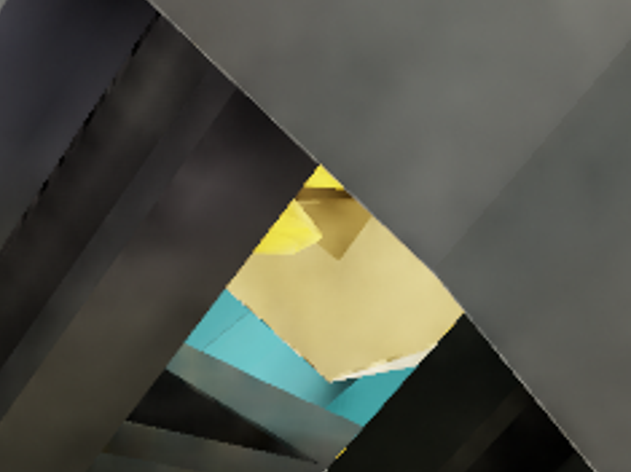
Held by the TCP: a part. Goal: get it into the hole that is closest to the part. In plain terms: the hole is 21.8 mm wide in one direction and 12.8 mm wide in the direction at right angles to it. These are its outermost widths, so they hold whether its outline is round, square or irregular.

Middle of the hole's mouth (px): x=346, y=171
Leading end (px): x=341, y=184
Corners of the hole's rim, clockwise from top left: x=354, y=81, x=430, y=136, x=338, y=261, x=270, y=204
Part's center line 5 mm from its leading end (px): x=317, y=182
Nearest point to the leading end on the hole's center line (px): x=279, y=173
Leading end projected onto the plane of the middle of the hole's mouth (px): x=407, y=181

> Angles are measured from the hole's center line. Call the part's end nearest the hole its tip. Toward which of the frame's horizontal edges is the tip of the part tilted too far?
Toward the bottom edge

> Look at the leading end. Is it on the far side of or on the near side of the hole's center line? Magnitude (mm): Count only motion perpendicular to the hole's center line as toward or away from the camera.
Near side, 8.4 mm

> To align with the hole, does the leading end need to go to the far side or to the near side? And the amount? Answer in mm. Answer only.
Far side, 8.4 mm

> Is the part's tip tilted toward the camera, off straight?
Yes.

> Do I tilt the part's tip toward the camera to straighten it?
No.

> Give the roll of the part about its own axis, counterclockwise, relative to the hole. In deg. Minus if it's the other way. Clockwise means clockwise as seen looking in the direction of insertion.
-10.3

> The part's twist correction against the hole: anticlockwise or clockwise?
The twist correction is anticlockwise.
